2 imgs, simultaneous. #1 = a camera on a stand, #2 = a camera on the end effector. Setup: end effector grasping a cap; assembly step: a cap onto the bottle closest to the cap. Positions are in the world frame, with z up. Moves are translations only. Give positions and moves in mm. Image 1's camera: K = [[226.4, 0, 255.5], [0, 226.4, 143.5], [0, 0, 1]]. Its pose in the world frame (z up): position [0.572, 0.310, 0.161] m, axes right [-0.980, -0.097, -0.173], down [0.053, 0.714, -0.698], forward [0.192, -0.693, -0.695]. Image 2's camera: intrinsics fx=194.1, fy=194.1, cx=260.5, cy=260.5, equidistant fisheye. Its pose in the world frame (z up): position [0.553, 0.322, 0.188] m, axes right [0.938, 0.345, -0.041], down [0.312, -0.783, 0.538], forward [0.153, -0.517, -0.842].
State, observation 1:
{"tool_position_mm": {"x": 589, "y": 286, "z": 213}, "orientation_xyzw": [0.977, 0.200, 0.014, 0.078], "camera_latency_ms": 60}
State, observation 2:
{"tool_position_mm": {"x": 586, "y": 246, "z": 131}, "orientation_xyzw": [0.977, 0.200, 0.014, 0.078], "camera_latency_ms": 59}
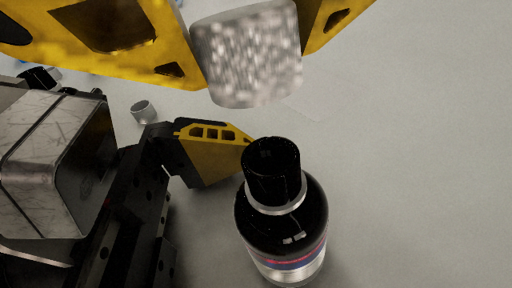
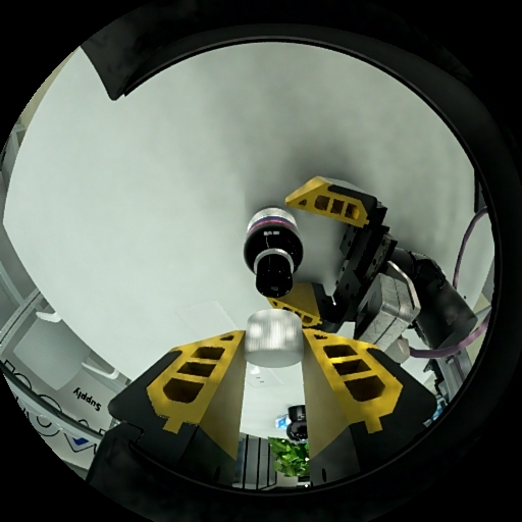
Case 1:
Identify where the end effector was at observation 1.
{"x": 589, "y": 286, "z": 213}

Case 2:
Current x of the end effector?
586 mm

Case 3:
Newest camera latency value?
59 ms

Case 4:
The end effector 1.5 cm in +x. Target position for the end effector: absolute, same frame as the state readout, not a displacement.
{"x": 601, "y": 246, "z": 131}
